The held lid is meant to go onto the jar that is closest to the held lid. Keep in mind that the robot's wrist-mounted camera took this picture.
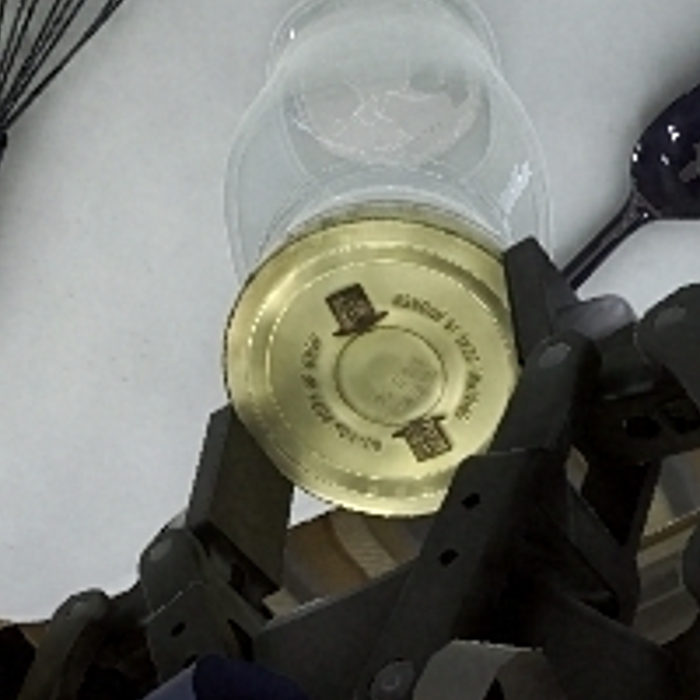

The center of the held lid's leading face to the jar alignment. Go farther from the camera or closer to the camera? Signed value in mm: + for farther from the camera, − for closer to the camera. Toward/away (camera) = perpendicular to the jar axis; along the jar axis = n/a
0
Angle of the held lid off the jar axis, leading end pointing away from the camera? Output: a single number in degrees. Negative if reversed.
5.9
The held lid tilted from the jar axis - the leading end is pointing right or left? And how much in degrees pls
6.9 degrees right
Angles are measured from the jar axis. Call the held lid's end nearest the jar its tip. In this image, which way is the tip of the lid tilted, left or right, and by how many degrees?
Right, 6.9 degrees
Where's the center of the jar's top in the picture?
(390, 308)
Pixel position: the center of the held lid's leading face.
(394, 354)
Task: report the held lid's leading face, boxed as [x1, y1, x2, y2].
[234, 199, 557, 489]
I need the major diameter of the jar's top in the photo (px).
272
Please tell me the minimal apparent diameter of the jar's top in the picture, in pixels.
238
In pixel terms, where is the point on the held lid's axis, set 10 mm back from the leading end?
(388, 376)
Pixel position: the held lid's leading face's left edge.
(234, 346)
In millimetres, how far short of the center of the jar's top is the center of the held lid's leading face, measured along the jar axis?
18 mm
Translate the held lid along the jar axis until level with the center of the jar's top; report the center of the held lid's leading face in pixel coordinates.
(393, 309)
